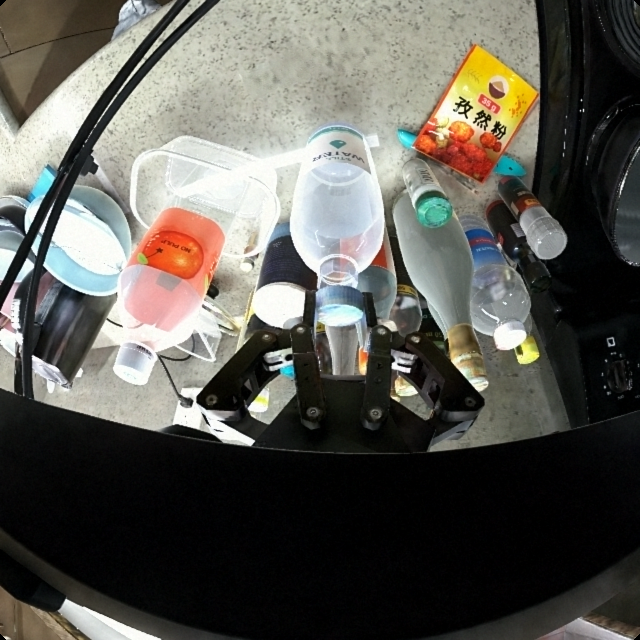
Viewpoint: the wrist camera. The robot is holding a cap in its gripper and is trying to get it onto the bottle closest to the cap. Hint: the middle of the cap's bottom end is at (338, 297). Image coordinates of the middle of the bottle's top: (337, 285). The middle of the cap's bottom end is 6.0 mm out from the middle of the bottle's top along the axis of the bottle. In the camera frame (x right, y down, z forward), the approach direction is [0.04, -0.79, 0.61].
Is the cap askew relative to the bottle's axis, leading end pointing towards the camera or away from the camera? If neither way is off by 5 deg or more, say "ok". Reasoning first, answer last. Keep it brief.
If it were straight, the cap would be seen about 48° from end-on
It's seen about 60° from end-on
Its rear end leans 60 - 48 = 12° away from the camera, so its leading end points towards the camera
So: Towards

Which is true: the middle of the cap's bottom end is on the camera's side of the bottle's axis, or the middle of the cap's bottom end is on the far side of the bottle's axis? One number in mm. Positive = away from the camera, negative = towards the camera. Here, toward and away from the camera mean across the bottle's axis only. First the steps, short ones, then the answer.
Leading end at (338, 297), bottle at (337, 285)
Gap along the axis ≈ 6.0 mm
Pushed straight on, it lands at (338, 291)
Its miss has a component of 5.9 px away from the camera
Scale that way ≈ 1.02 px/mm
Offset = 5.9 / 1.02 = 5.8 mm
So: 5.8
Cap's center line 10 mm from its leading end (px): (338, 310)
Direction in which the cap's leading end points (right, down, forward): [0.03, -0.90, 0.43]
